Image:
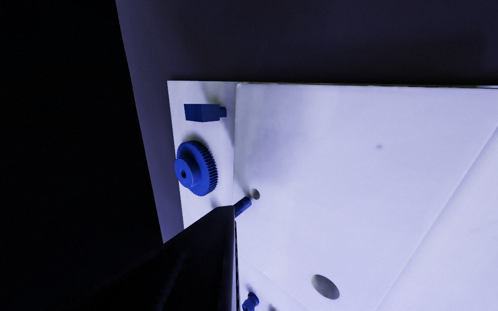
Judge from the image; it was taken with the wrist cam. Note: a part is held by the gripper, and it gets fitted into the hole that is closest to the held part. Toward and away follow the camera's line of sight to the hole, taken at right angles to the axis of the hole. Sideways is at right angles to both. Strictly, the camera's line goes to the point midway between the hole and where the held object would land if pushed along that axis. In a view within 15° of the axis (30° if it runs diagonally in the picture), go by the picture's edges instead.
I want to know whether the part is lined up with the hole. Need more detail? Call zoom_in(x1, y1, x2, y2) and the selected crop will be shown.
zoom_in(200, 150, 300, 250)
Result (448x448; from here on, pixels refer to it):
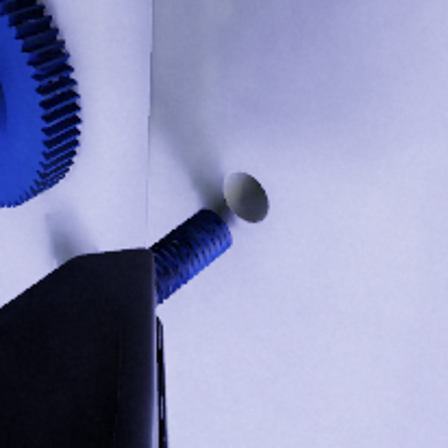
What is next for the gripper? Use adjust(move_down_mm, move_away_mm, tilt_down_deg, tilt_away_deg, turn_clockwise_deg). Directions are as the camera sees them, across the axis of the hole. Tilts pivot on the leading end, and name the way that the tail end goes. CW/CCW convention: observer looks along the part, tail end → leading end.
adjust(-0.8, -7.6, 0, -12, 0)
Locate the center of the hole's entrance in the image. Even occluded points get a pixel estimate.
[245, 197]
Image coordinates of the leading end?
[215, 228]
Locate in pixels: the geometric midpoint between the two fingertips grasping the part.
[116, 293]
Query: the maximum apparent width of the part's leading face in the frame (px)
49
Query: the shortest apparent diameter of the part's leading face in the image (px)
23
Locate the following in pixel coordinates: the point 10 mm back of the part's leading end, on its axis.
[171, 262]
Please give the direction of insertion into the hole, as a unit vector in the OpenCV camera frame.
[0.59, -0.26, 0.76]
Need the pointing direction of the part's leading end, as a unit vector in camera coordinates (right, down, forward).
[0.69, -0.37, 0.62]
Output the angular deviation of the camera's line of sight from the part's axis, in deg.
61
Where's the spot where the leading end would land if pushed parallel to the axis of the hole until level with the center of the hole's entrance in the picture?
[224, 220]
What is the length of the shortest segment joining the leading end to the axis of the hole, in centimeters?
0.76
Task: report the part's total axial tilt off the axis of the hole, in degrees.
12
